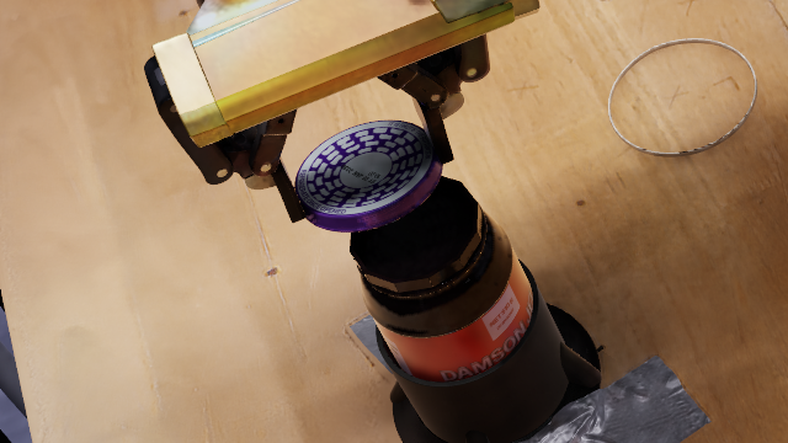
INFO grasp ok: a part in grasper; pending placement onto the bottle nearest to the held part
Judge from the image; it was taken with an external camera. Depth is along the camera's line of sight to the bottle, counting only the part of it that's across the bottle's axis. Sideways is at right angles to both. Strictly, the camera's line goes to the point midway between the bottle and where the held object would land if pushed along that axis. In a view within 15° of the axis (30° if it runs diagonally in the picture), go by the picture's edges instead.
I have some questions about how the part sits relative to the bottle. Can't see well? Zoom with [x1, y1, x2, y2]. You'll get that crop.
[230, 40, 550, 360]
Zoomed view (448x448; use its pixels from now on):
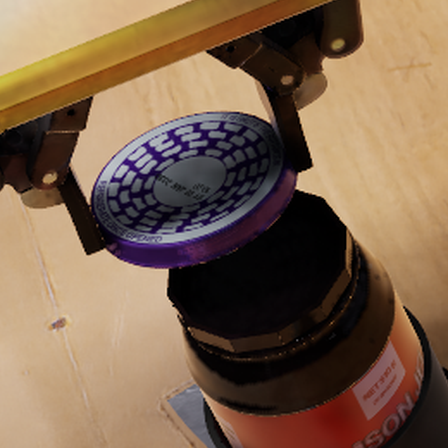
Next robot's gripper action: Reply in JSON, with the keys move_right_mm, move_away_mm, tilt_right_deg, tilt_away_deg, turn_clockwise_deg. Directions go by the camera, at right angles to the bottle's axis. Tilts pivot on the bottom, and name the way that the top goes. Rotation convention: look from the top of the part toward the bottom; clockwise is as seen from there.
{"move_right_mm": 7.8, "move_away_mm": -25.2, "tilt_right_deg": -5, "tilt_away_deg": -10, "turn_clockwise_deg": 0}
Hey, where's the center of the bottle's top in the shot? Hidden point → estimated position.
(256, 261)
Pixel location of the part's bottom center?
(196, 197)
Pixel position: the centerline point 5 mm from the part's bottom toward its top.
(191, 186)
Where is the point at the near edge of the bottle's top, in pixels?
(289, 326)
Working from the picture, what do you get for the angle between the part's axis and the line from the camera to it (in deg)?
53
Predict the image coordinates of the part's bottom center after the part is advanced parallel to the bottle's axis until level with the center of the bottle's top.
(207, 219)
